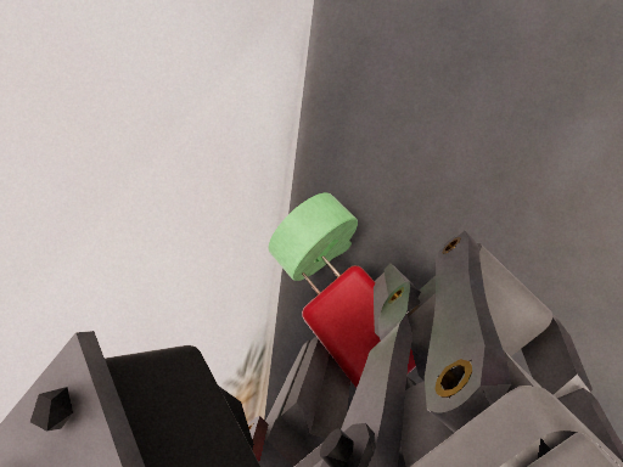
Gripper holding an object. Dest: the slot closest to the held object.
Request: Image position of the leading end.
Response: (313, 265)

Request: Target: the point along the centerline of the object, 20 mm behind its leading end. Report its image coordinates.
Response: (339, 296)

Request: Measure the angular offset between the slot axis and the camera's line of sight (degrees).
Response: 75°

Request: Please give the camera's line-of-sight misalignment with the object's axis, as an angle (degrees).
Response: 72°

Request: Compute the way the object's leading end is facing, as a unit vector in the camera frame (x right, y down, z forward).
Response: [-0.62, -0.69, 0.38]

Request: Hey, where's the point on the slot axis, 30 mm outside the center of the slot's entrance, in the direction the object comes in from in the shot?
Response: (367, 295)

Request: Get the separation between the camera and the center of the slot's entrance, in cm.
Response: 17.1 cm

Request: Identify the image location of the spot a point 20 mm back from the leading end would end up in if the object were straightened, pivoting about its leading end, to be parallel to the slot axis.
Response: (340, 295)

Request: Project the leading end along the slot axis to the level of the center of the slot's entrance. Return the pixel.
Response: (310, 263)

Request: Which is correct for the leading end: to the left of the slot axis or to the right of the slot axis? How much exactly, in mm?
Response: Left, 9.9 mm

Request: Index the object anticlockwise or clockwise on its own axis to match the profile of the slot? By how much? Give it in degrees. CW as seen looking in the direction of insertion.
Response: Anticlockwise, 23°

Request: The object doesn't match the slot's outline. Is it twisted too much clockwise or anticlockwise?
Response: clockwise

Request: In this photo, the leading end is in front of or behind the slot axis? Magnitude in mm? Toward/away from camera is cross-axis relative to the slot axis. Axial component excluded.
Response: Unclear from this view: somewhere between 7.0 mm in front and 4.0 mm behind. A closer look or another angle would help.

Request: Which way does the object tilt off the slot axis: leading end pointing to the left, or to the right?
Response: Right

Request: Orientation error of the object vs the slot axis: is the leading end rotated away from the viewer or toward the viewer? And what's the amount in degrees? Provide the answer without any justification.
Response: Away, 4°

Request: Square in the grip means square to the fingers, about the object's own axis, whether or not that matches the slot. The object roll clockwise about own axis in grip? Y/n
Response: Yes

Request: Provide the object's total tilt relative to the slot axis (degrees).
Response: 4°
